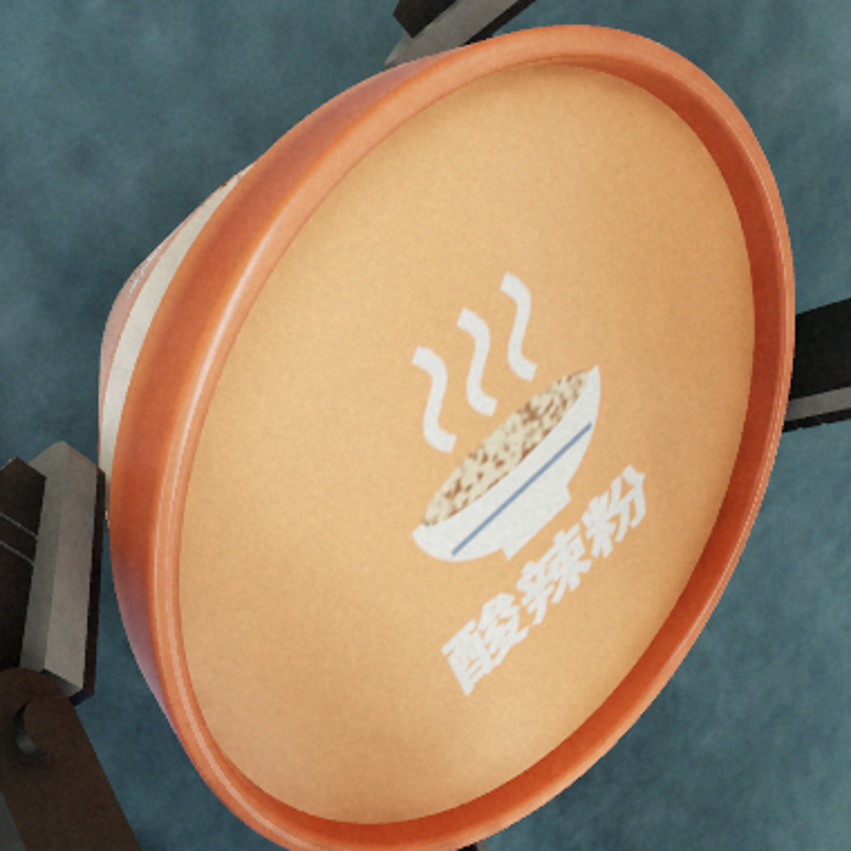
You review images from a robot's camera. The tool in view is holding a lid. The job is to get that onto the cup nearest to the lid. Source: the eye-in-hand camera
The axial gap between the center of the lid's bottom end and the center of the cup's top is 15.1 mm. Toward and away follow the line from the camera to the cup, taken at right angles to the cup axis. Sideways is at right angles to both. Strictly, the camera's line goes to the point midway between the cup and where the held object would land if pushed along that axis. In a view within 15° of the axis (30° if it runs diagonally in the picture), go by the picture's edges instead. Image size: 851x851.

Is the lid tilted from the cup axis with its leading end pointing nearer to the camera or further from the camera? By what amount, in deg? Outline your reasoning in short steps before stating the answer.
If it were straight, the lid would be seen about 34° from end-on
It's seen about 49° from end-on
Its tail end leans 49 - 34 = 15° further from the camera, so its leading end points nearer to the camera
Answer: Nearer, 15 deg
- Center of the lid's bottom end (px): [463, 461]
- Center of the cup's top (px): [416, 444]
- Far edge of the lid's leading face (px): [646, 544]
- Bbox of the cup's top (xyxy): [100, 111, 672, 728]
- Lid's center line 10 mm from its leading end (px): [512, 482]
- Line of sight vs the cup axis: 31 deg
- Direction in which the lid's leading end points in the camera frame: [-0.49, -0.27, 0.83]
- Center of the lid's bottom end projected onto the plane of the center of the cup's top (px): [417, 440]
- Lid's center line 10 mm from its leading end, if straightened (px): [500, 477]
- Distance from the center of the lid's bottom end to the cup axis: 0.6 mm
